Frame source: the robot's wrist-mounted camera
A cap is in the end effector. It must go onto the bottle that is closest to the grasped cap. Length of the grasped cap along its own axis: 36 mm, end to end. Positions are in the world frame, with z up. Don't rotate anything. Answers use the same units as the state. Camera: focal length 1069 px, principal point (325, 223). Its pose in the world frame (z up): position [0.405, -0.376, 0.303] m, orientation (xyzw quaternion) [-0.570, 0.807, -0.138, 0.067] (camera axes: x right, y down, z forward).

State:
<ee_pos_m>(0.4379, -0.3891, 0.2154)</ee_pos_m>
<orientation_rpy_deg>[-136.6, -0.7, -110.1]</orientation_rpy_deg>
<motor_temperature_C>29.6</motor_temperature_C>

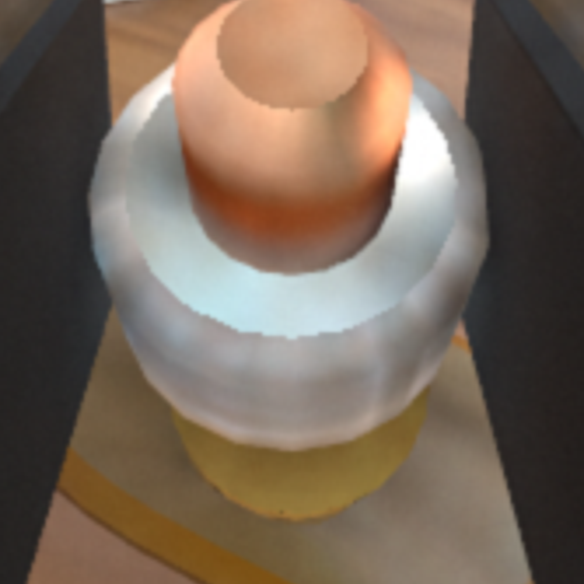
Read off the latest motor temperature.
29.6 C

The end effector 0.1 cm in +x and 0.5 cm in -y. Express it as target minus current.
(0.0010, -0.0050, 0.0000)
